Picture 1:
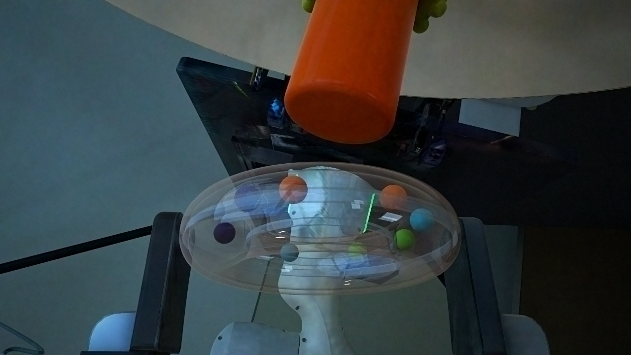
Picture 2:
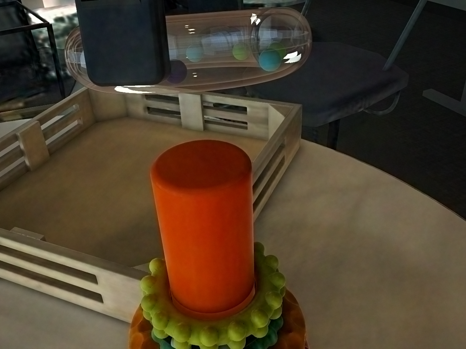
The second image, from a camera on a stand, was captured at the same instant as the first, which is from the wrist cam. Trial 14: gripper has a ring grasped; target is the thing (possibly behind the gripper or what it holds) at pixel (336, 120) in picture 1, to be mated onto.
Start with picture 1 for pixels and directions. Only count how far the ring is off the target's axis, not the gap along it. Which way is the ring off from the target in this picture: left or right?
right
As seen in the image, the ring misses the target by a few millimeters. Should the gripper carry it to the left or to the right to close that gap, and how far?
To the left, 2.3 mm
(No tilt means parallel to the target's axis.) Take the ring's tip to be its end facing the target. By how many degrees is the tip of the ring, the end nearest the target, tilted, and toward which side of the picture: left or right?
13.6° to the left
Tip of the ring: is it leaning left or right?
Left.
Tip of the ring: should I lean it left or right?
Right.
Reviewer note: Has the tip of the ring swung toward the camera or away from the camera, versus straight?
The tip has swung 5.7° away from the camera.
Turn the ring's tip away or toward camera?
toward
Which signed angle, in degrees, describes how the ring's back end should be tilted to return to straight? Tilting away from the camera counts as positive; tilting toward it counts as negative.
+5.7°
